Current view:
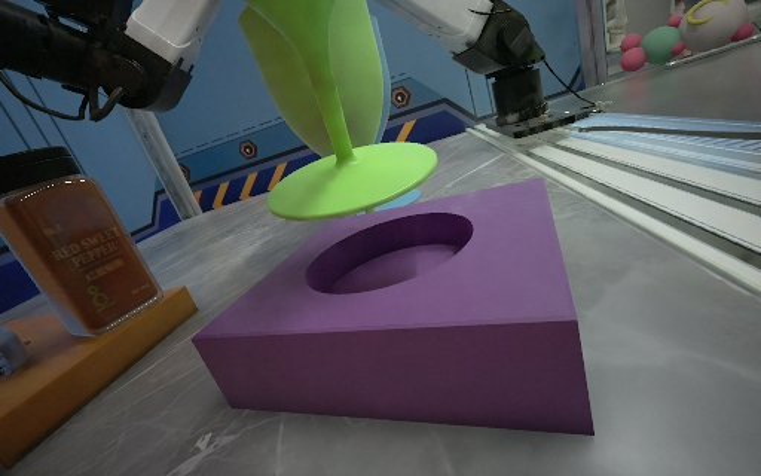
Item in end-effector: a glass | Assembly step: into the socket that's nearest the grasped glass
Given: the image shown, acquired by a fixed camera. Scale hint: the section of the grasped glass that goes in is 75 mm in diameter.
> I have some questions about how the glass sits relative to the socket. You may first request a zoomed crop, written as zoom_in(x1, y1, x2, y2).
zoom_in(180, 0, 600, 420)
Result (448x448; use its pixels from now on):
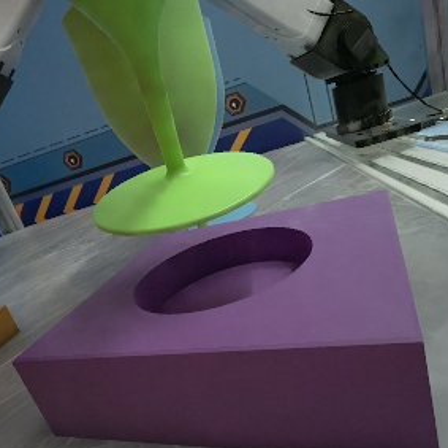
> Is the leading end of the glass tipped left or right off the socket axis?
left
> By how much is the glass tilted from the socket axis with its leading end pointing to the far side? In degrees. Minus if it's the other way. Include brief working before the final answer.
If it were straight, the glass would be seen about 82° from end-on
It's seen about 71° from end-on
Its top leans 82 - 71 = 11° to the near side, so its leading end points to the far side
Answer: +11
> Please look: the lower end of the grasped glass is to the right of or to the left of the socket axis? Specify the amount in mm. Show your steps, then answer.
Leading end at (182, 189), socket at (220, 263)
Gap along the axis ≈ 32.4 mm
Pushed straight in, it lands at (207, 260)
Its miss has a component of 11.5 px left
Scale that way ≈ 2.35 px/mm
Offset = 11.5 / 2.35 = 4.9 mm
Answer: 4.9 mm left
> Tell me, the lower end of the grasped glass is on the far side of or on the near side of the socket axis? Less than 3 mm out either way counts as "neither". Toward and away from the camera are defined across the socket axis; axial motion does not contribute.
far side
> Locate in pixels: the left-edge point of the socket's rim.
(133, 292)
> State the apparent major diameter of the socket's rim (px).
187
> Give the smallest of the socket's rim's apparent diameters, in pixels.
67
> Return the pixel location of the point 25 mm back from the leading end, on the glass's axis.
(164, 128)
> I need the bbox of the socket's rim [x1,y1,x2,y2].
[132, 227, 312, 314]
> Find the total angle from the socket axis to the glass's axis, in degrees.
11
